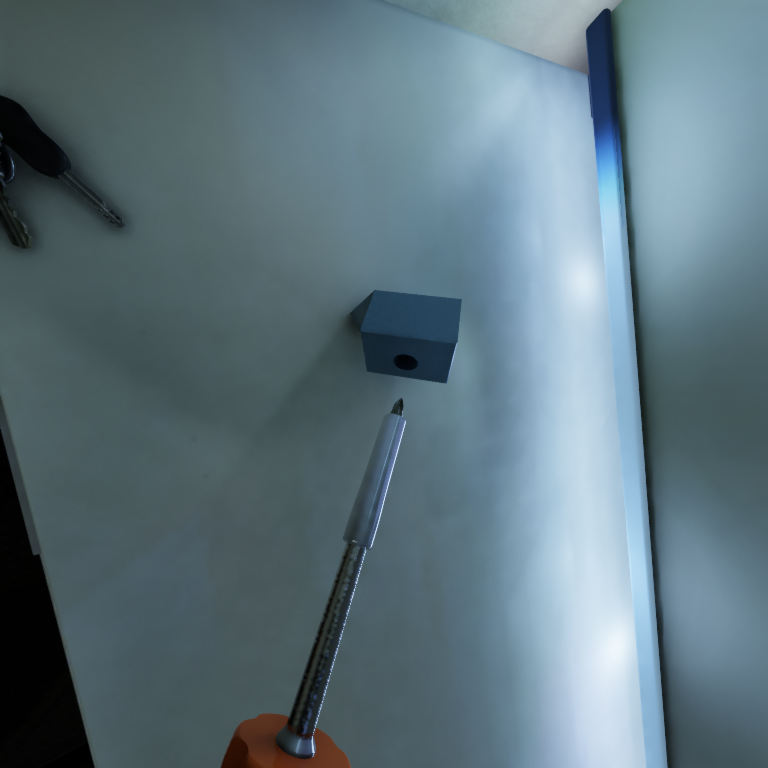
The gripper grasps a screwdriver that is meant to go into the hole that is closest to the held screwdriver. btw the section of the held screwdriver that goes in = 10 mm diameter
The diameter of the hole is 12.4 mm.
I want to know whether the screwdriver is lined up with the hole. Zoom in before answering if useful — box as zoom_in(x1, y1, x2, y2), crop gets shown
zoom_in(280, 330, 460, 510)
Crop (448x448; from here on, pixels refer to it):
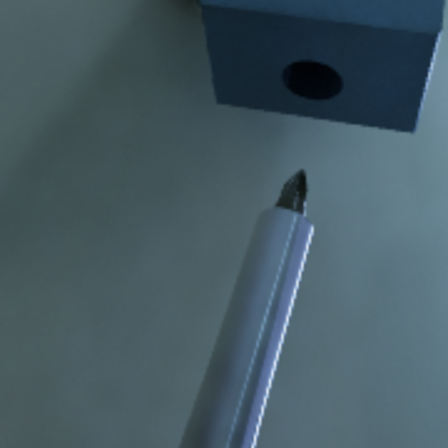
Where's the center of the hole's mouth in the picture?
[312, 81]
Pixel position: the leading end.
[302, 171]
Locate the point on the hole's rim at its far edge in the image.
[308, 99]
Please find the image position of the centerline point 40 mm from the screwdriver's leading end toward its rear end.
[235, 387]
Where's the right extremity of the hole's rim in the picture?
[342, 87]
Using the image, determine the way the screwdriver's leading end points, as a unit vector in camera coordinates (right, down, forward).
[0.28, -0.77, 0.57]
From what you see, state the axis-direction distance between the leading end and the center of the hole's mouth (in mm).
22 mm
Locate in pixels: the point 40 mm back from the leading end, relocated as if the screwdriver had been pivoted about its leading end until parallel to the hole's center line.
[254, 396]
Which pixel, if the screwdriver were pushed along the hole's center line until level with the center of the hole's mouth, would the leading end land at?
[322, 75]
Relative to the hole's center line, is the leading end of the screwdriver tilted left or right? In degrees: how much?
Right, 4 degrees
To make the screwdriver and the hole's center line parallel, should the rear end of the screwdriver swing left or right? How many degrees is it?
Right, 4 degrees
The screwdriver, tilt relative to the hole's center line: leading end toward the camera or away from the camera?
Away
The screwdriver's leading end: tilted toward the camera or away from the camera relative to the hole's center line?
Away
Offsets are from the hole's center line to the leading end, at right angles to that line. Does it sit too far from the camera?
No.
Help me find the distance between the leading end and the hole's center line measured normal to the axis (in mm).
3 mm
